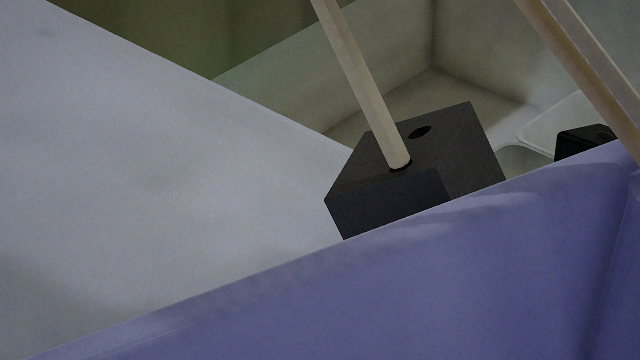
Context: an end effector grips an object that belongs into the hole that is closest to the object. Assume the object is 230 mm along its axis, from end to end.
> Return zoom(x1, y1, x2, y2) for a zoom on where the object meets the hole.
zoom(330, 90, 460, 220)
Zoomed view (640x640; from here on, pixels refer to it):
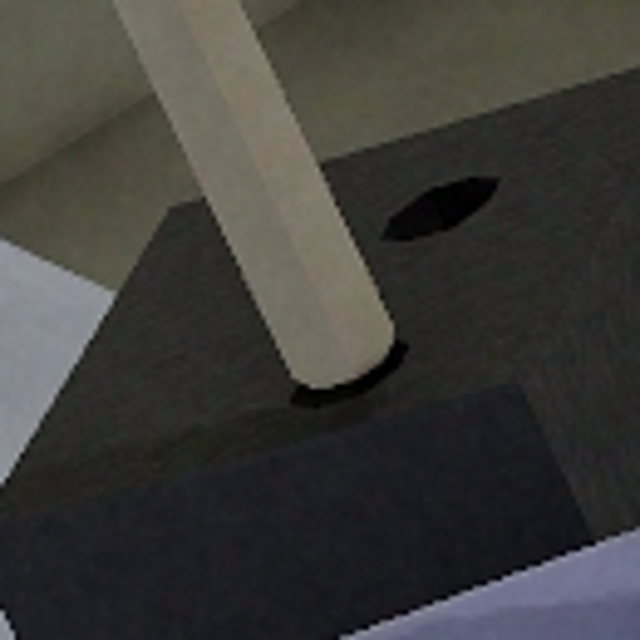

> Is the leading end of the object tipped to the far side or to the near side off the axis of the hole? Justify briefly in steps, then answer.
If it were straight, the object would be seen about 70° from end-on
It's seen about 74° from end-on
Its tail end leans 74 - 70 = 4° to the far side, so its leading end points to the near side
Answer: Near side

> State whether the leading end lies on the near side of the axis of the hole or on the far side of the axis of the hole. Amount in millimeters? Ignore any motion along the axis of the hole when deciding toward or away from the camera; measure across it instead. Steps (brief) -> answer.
Leading end at (350, 367), hole at (349, 374)
Gap along the axis ≈ 2.3 mm
Pushed straight in, it lands at (366, 401)
Its miss has a component of 32.2 px to the near side
Scale that way ≈ 6.18 px/mm
Offset = 32.2 / 6.18 = 5.2 mm
Answer: Near side, 5.2 mm
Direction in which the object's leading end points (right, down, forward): [0.43, 0.87, 0.26]
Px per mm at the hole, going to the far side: 6.1
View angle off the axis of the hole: 69°
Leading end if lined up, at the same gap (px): (333, 340)
